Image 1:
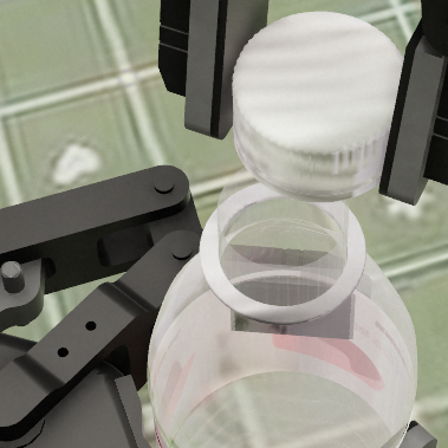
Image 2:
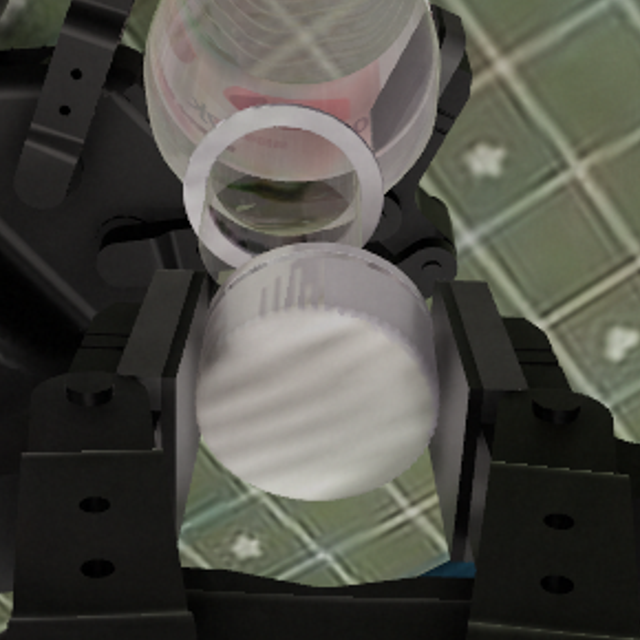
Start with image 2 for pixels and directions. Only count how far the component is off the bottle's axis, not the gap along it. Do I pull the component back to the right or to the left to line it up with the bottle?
left
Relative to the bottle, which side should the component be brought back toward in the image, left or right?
Left
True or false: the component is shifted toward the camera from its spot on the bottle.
True
